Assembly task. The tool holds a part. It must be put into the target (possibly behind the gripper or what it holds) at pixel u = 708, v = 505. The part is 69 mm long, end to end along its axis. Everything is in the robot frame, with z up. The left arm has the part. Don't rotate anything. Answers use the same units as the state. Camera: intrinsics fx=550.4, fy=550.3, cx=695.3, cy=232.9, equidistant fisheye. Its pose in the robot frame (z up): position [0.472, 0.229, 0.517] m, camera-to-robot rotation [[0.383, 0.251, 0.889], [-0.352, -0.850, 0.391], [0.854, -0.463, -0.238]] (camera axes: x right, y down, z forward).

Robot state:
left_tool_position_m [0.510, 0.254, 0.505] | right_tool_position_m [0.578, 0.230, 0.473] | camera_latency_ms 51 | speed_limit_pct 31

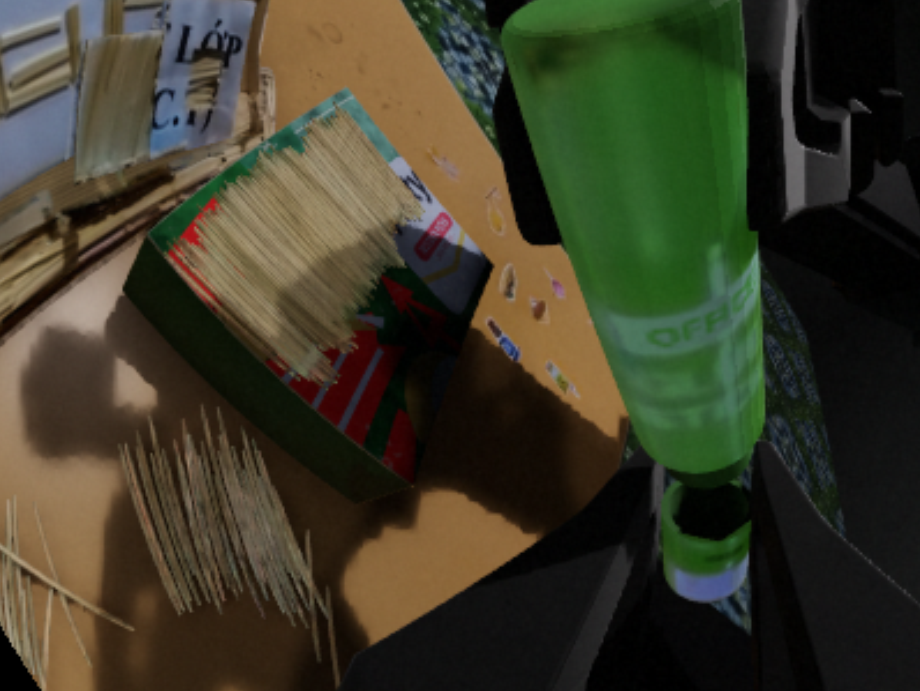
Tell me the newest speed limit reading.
31%
